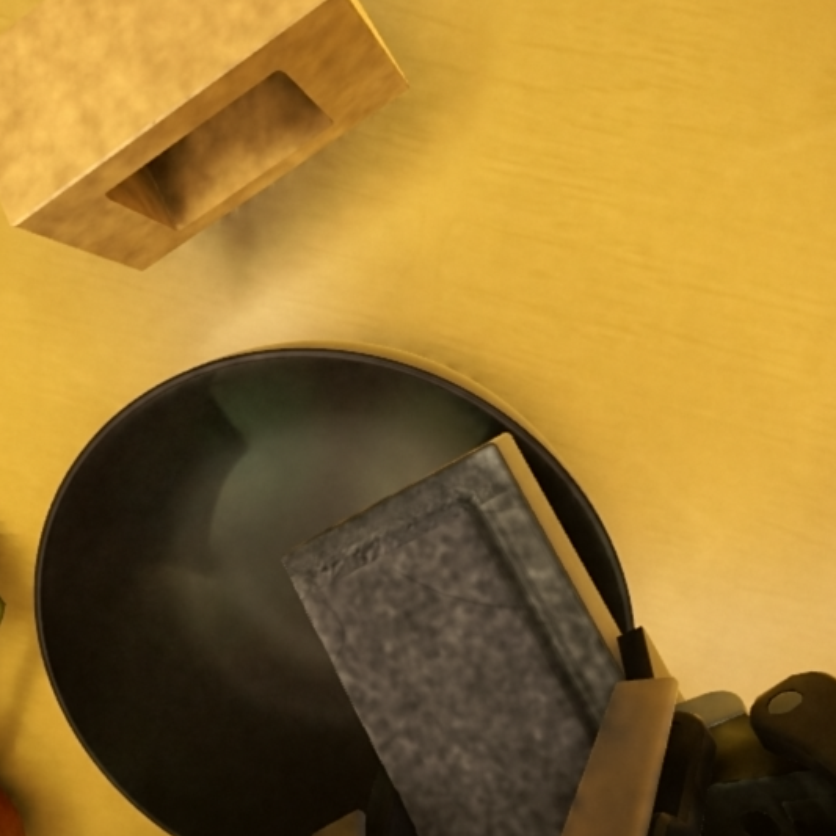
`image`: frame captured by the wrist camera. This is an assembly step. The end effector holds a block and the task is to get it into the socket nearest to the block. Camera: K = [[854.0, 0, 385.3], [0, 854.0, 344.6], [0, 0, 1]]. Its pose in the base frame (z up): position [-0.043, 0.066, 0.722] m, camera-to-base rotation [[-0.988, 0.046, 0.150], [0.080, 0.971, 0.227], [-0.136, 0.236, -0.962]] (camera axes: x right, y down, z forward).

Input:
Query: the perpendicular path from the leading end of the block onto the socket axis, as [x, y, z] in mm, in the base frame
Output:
[1.0, 3.0, -5.1]
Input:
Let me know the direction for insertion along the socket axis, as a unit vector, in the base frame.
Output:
[0.45, -0.80, -0.39]
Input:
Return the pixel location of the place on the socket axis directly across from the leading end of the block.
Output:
(398, 494)
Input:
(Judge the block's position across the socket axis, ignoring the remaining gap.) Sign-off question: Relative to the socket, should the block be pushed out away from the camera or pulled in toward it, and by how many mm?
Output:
Out away from the camera, 6 mm
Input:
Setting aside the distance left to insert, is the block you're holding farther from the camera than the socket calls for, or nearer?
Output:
Nearer
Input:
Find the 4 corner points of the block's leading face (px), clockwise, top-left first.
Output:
(275, 558), (323, 530), (509, 430), (492, 441)
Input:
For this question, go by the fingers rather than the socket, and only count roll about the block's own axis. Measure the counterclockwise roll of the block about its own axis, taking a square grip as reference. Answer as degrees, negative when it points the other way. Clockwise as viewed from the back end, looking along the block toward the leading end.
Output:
-1
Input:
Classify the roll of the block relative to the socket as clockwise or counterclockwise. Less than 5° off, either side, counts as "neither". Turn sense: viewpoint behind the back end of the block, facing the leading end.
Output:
neither
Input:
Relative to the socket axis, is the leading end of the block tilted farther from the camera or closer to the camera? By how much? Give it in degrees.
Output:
7° closer
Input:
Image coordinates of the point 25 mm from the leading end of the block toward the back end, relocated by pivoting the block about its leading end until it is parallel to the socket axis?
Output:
(455, 599)
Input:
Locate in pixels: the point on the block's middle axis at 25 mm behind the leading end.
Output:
(455, 598)
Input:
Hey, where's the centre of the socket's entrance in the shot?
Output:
(224, 157)
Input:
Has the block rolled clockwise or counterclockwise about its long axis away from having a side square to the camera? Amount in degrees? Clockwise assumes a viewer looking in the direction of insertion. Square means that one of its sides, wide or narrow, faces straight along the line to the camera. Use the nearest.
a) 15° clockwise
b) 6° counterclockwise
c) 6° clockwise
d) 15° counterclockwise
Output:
d
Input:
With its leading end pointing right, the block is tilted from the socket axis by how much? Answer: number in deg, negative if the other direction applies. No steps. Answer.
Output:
0
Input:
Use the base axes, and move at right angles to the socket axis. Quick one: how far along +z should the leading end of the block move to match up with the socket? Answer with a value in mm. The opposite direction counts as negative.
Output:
-5
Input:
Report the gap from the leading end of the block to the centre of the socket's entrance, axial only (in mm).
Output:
93
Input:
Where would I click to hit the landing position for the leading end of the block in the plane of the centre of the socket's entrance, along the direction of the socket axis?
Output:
(219, 145)
